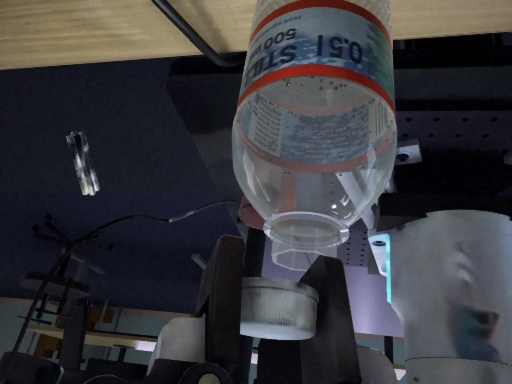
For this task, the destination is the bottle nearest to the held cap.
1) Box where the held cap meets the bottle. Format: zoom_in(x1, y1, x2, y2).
zoom_in(180, 140, 400, 360)
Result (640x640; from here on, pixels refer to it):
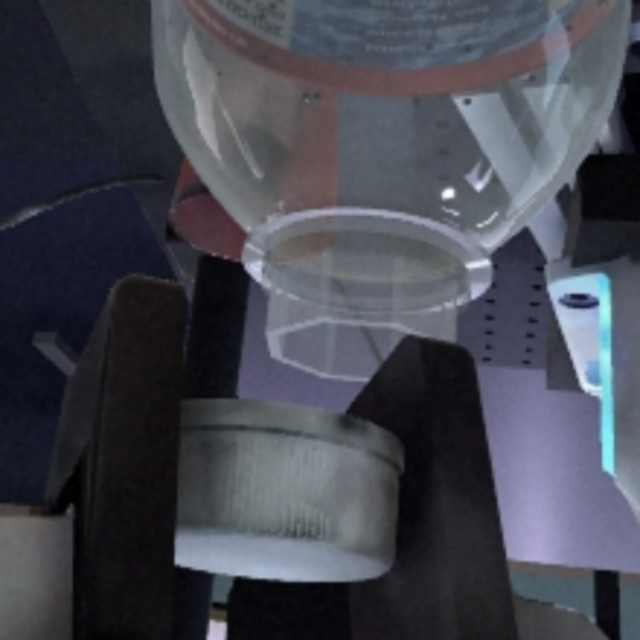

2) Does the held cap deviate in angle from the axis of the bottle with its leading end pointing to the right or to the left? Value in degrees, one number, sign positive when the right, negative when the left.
-1
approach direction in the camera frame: [0.13, -0.88, 0.47]

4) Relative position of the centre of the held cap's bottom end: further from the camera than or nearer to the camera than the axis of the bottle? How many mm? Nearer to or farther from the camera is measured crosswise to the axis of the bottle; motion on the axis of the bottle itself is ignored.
12 mm nearer
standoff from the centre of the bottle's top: 14 mm

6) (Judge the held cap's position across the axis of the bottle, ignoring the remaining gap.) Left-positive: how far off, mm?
9 mm

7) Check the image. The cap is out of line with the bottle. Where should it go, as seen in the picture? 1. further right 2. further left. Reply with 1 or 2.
1
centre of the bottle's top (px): x=359, y=353
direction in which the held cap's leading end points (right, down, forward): [0.10, -0.88, 0.47]
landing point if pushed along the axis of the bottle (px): x=280, y=309
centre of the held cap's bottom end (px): x=266, y=438
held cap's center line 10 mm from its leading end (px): x=257, y=536
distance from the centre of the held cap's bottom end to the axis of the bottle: 15 mm
